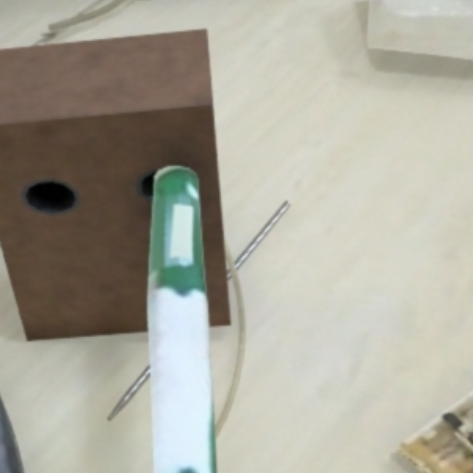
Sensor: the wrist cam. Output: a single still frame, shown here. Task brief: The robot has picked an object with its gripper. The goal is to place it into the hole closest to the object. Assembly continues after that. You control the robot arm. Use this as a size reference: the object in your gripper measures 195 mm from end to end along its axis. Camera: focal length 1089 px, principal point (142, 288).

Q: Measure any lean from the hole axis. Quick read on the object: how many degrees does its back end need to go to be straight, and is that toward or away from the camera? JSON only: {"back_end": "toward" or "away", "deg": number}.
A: {"back_end": "toward", "deg": 7.1}
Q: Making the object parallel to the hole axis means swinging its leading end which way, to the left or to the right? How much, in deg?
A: Left, 0.6 deg
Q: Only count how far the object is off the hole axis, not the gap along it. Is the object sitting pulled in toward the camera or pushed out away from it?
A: Pulled in toward the camera, 8 mm.
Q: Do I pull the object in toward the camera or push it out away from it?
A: Push it out away from the camera, 8 mm.
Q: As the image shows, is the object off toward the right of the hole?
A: Yes
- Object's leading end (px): (176, 178)
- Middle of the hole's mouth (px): (165, 187)
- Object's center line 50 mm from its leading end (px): (179, 339)
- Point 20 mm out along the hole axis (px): (166, 238)
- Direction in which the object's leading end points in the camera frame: [0.00, -0.78, 0.62]
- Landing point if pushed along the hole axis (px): (175, 161)
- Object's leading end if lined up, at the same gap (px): (165, 203)
